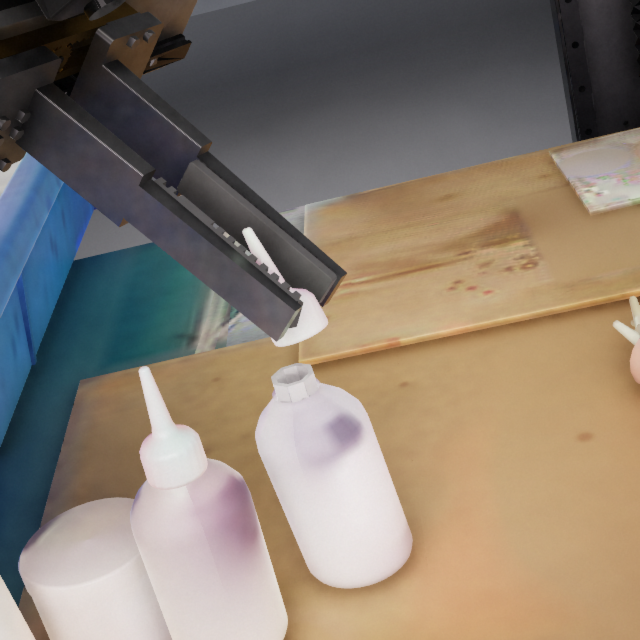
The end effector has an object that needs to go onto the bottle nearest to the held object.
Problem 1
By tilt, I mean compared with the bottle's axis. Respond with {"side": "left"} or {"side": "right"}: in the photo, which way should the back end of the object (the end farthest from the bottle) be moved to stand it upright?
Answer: {"side": "right"}
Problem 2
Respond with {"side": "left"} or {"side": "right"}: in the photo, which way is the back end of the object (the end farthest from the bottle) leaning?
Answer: {"side": "left"}
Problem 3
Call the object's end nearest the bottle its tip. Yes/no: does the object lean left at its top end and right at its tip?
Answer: yes
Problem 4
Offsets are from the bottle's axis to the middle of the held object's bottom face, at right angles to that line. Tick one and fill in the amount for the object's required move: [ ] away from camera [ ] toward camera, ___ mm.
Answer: Toward camera, 4.8 mm
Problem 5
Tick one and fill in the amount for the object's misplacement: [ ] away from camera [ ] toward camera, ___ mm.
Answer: Away from camera, 4.8 mm
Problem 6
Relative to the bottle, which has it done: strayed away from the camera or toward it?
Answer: away
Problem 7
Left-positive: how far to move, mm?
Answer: 5.9 mm
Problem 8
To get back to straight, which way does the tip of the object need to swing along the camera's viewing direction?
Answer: Away from the camera
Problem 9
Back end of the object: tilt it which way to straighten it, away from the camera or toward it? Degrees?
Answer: Toward the camera, 8°
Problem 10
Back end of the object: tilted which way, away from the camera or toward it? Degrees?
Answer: Away from the camera, 8°
